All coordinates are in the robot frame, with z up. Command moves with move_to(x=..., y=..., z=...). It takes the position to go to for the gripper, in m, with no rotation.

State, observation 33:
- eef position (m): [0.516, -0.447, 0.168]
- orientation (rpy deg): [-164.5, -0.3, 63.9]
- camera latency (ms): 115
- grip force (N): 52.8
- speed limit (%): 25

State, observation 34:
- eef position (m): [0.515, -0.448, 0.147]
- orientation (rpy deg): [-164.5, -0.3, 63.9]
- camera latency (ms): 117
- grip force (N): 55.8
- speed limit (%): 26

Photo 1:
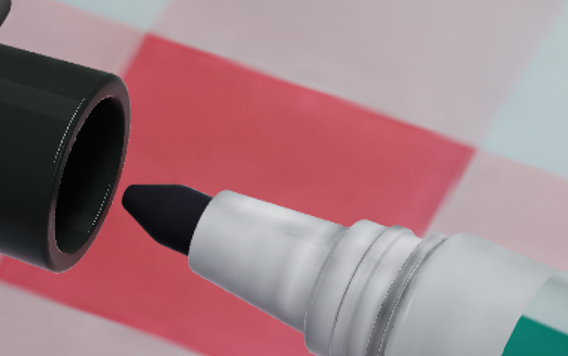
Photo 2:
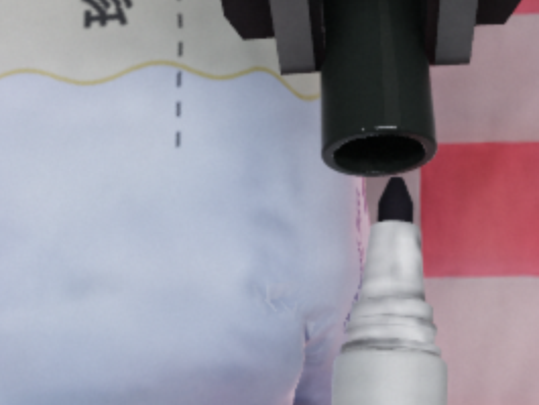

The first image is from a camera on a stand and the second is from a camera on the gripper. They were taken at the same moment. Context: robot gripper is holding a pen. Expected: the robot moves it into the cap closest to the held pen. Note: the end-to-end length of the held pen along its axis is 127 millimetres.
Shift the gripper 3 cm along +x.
move_to(x=0.545, y=-0.448, z=0.147)
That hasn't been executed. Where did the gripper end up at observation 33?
[0.516, -0.447, 0.168]
